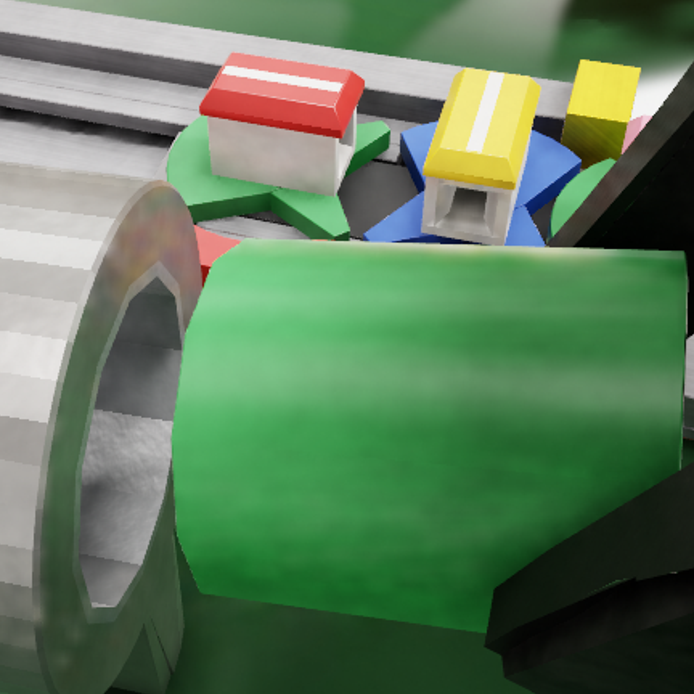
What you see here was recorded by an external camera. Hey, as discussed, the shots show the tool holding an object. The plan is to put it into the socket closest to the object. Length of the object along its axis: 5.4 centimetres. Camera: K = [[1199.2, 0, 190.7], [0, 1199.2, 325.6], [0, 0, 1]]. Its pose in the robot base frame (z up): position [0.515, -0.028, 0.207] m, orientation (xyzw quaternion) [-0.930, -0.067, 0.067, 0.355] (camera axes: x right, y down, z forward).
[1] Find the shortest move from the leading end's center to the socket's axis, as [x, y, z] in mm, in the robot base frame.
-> [0.1, 1.6, -12.0]
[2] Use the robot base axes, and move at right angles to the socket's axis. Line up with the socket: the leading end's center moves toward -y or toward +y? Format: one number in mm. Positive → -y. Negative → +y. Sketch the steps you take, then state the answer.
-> Move toward the bottom of the picture ≈ 5.6 mm, along [-0.07, -0.81, -0.58]
Move away from the viewer ≈ 10.7 mm, along [0.05, 0.58, -0.81]
y: 5.6 × -0.81 + 10.7 × 0.58 = 1.7 mm
Answer: -1.7
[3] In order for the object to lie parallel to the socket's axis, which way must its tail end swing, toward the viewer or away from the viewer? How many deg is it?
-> Away, 8°
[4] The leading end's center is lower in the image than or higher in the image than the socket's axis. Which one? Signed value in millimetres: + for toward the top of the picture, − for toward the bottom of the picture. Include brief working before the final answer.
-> Leading end at (236, 418), socket at (136, 443)
Gap along the axis ≈ 15.8 mm
Pushed straight in, it lands at (122, 399)
Its miss has a component of 40.5 px toward the top of the picture
Scale that way ≈ 7.18 px/mm
Offset = 40.5 / 7.18 = 5.6 mm
Answer: +5.6
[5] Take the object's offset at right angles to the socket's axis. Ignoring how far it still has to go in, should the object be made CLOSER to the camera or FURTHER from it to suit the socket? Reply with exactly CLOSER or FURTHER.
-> FURTHER
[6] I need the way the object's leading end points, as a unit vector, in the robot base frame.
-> [-0.98, 0.11, -0.15]
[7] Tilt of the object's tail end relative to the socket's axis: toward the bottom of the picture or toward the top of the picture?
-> Up
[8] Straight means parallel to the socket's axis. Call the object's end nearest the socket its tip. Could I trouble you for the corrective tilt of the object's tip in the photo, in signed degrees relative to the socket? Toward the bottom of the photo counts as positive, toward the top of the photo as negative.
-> -4°
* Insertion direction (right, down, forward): [-0.96, -0.14, 0.23]
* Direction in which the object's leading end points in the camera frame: [-0.93, -0.05, 0.35]
